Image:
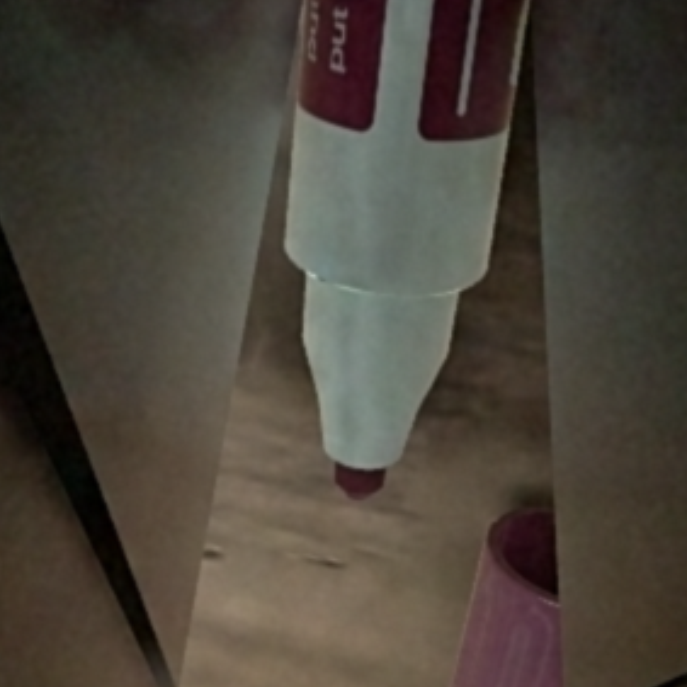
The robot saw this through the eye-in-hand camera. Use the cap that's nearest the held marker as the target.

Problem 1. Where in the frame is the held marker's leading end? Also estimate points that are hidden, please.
(357, 493)
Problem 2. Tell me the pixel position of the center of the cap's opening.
(570, 555)
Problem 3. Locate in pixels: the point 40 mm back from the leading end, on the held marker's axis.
(408, 69)
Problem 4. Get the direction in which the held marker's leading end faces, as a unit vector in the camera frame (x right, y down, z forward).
[-0.10, 0.87, 0.48]
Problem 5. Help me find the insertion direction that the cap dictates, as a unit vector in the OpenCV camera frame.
[-0.17, 0.86, 0.48]
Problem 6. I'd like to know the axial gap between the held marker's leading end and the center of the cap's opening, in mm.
3 mm
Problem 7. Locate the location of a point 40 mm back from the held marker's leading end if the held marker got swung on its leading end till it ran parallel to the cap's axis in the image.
(443, 75)
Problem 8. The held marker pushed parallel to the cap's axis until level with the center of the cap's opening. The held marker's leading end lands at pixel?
(351, 523)
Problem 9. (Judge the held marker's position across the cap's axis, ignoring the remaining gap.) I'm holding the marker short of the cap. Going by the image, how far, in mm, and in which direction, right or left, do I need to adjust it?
21 mm, right
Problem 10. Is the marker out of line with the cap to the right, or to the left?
left
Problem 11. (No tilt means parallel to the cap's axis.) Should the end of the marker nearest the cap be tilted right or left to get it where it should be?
left
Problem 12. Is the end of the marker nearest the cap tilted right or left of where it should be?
right
